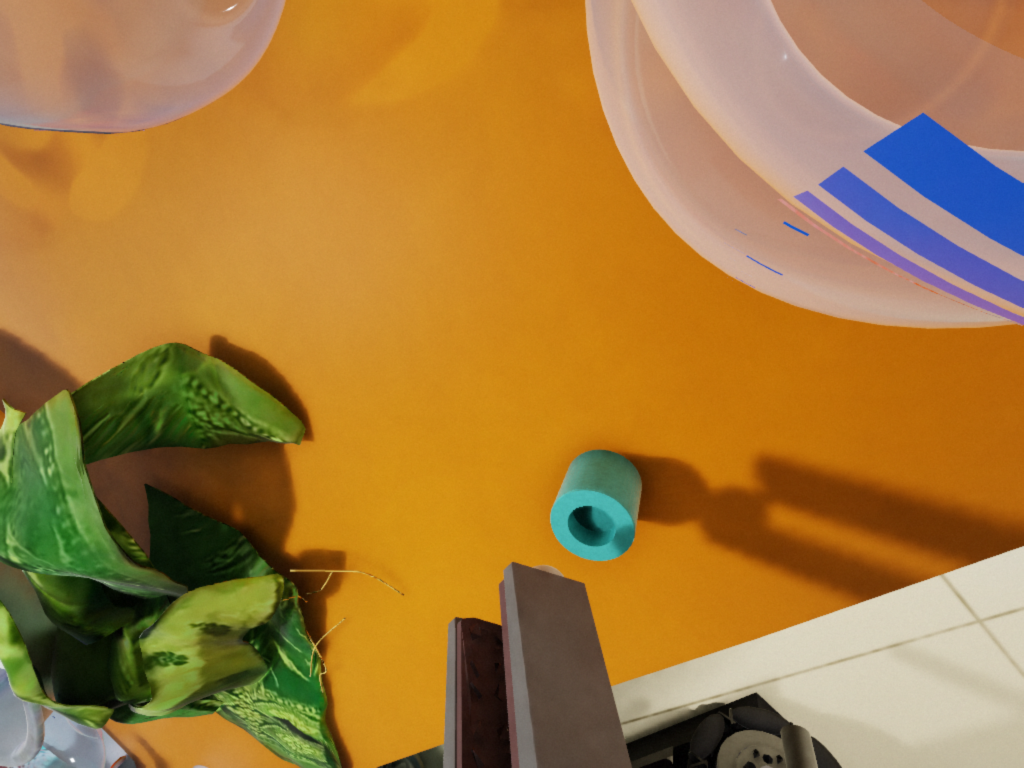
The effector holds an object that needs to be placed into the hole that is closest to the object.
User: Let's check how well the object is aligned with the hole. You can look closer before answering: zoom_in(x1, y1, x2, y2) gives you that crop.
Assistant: zoom_in(520, 480, 670, 630)
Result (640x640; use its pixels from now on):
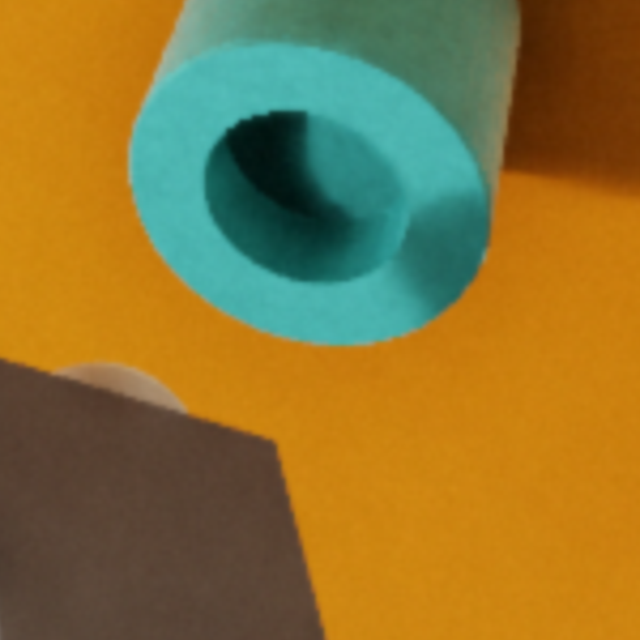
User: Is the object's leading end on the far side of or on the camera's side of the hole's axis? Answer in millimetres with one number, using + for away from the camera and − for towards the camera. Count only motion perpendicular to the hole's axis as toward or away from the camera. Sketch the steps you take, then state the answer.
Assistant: Leading end at [118, 429], hole at [304, 198]
Gap along the axis ≈ 21.5 mm
Pushed straight in, it lands at [194, 210]
Its miss has a component of 49.0 px away from the camera
Scale that way ≈ 11.53 px/mm
Offset = 49.0 / 11.53 = 4.2 mm
So: +4.2
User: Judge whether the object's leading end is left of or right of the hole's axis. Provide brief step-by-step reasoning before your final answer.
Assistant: Leading end at [118, 429], hole at [304, 198]
Gap along the axis ≈ 21.5 mm
Pushed straight in, it lands at [194, 210]
Its miss has a component of 100.8 px left
Scale that way ≈ 14.81 px/mm
Offset = 100.8 / 14.81 = 6.8 mm
So: left
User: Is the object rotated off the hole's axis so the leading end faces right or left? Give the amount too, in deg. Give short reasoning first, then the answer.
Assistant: Leading end at [118, 429]
10 mm back along its center line: [73, 553]
If it were straight, that would be at [74, 555]
The difference has a component of 2.1 px left
At about 18.01 px/mm, that's 2.1 / 18.01 = 0.1 mm
Its rear end leans asin(0.1 / 10) = 1° that way, so its leading end points right
So: 1° right
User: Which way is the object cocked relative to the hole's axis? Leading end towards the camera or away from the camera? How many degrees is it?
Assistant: 1° away
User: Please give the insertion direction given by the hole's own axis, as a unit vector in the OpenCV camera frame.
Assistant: [0.31, -0.36, 0.88]
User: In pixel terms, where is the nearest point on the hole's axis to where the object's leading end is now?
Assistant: [242, 421]
